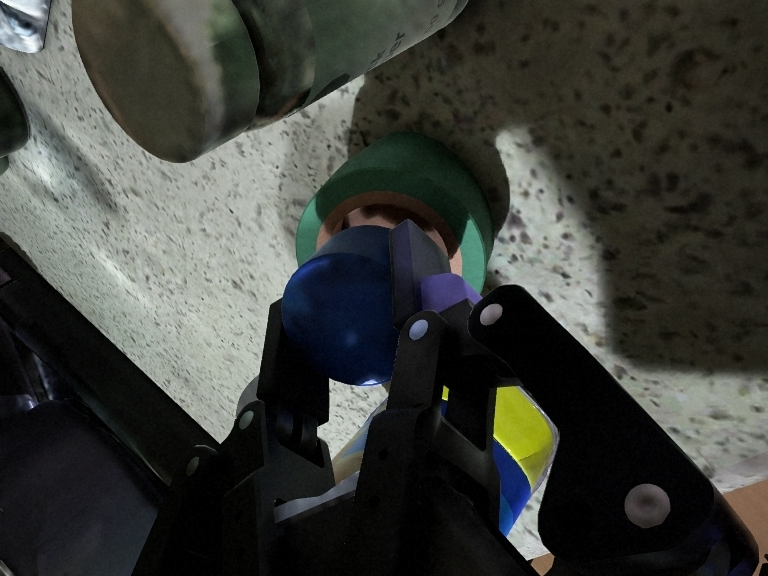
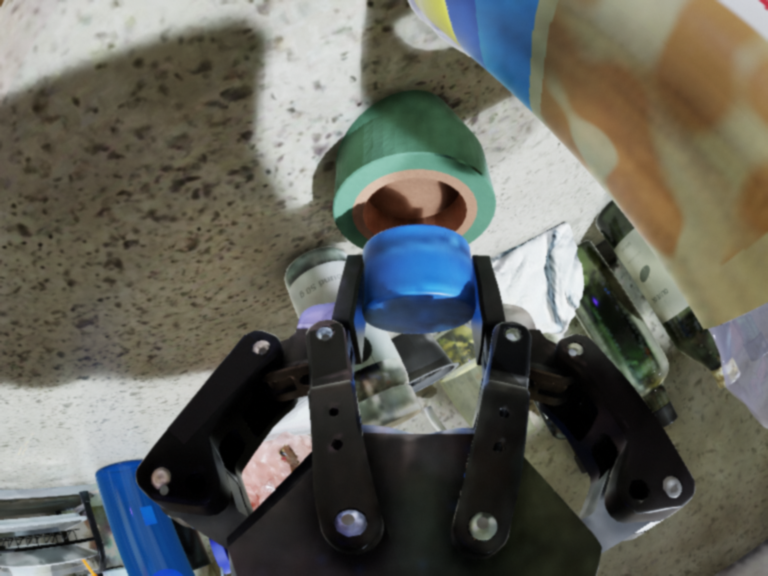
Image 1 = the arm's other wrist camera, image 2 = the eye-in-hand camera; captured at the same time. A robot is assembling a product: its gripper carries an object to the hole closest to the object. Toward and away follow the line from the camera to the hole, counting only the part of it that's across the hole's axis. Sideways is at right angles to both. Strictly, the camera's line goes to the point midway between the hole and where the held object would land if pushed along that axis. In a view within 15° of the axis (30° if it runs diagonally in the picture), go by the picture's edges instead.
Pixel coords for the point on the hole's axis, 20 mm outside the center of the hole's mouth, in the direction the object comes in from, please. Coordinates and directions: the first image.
(373, 290)
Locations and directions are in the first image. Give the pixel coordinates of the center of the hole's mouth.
(387, 262)
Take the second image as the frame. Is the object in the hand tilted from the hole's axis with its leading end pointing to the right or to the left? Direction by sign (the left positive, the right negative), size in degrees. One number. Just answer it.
-1
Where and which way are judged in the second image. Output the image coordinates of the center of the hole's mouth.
(415, 215)
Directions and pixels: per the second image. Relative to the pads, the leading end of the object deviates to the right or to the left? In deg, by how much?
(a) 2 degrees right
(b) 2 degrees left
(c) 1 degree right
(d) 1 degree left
b
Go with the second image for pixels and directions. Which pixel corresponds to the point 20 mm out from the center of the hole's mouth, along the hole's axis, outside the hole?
(417, 255)
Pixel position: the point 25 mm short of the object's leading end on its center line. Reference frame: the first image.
(351, 321)
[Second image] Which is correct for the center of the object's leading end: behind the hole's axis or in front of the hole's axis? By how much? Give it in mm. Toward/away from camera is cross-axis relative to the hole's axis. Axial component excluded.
0 mm
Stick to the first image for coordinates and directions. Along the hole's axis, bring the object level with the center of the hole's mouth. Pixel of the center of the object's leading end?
(388, 260)
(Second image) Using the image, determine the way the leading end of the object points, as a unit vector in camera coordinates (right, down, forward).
[0.00, -0.91, 0.41]
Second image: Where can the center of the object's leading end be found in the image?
(416, 252)
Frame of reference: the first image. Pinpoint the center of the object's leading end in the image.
(375, 286)
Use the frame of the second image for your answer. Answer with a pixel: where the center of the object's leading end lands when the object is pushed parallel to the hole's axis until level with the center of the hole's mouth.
(413, 215)
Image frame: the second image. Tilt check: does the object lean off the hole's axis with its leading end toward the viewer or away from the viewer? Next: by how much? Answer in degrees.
Toward, 6 degrees
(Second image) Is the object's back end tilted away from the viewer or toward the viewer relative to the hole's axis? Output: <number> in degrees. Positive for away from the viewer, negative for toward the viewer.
6
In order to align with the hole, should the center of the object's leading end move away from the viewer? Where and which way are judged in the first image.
Yes
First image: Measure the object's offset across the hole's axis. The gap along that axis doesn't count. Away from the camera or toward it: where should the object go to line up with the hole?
Away from it
